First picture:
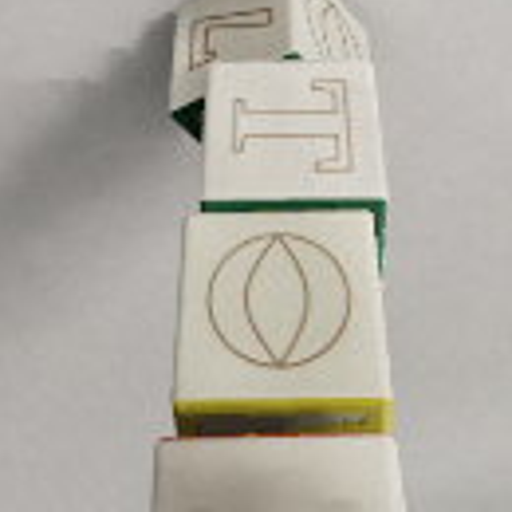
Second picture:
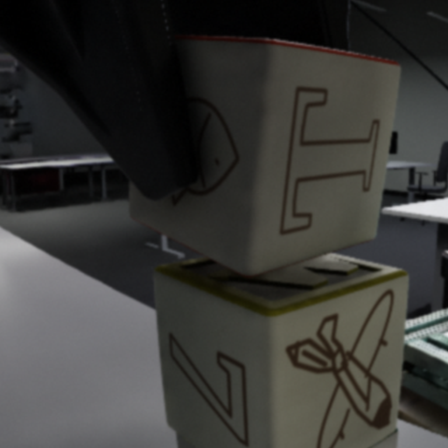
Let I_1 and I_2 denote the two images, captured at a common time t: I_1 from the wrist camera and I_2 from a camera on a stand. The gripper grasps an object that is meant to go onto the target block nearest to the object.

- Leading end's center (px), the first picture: [285, 470]
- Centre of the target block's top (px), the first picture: [283, 459]
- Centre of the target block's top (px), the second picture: [279, 268]
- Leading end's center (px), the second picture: [251, 229]
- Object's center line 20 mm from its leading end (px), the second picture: [263, 109]
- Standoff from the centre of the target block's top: 5.0 mm
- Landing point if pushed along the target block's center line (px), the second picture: [251, 259]
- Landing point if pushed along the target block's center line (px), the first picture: [284, 432]
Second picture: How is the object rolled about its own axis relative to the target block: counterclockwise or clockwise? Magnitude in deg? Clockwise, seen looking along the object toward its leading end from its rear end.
4.9 degrees counterclockwise
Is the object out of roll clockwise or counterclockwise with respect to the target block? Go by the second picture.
Counterclockwise
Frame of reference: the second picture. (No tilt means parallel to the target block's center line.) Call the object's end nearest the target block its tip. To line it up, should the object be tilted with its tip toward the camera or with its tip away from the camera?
Tilt it 7.6° with its tip toward the camera.
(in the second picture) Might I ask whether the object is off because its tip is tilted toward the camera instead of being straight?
No
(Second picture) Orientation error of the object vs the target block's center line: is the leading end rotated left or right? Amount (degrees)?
5.4 degrees left
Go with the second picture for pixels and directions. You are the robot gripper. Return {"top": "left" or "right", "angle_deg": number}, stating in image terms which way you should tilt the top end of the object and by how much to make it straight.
{"top": "left", "angle_deg": 5.4}
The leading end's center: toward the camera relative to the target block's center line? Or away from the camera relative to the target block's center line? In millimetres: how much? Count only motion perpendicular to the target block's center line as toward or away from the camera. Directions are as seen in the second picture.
5.9 mm away
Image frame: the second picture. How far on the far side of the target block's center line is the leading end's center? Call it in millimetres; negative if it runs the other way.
5.9
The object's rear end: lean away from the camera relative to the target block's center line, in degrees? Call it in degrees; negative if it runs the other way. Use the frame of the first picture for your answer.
9.3
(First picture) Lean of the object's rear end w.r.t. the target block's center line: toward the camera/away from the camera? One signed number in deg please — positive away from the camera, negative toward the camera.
9.3
